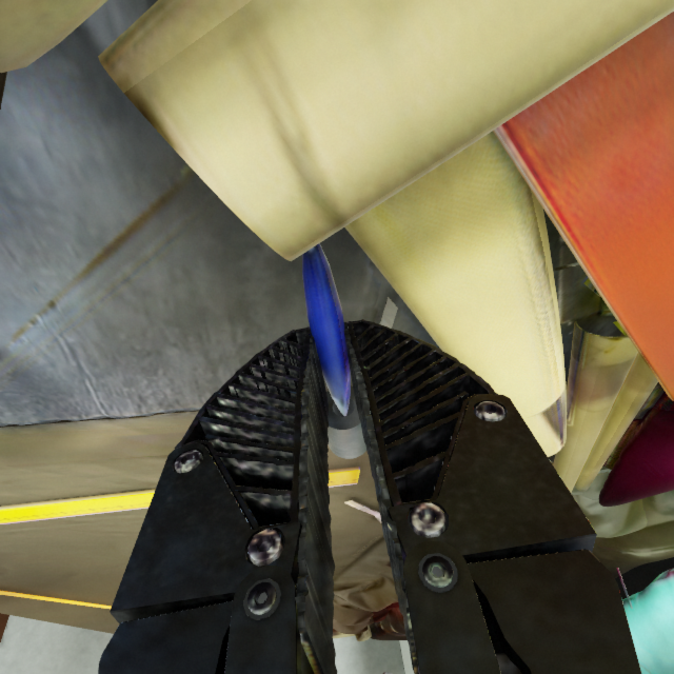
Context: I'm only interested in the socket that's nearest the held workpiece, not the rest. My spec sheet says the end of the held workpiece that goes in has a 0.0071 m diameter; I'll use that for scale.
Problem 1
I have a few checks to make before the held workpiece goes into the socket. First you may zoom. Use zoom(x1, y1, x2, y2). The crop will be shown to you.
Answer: zoom(300, 370, 410, 480)
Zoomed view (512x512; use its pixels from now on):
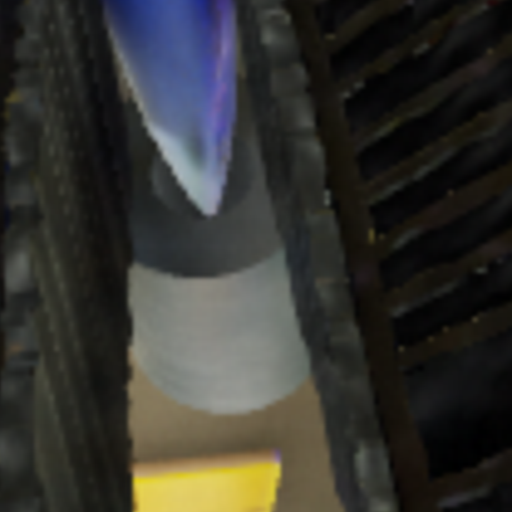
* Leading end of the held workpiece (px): (209, 208)
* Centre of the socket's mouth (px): (202, 170)
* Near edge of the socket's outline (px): (211, 217)
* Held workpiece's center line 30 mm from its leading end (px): (172, 17)
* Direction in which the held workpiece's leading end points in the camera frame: [0.10, 0.60, 0.79]
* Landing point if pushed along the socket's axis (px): (213, 231)
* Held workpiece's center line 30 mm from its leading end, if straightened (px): (173, 10)
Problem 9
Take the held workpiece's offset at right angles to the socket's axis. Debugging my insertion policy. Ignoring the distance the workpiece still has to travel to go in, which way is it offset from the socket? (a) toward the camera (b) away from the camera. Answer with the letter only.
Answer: a
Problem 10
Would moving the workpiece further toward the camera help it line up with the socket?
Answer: No
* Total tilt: 1.1°
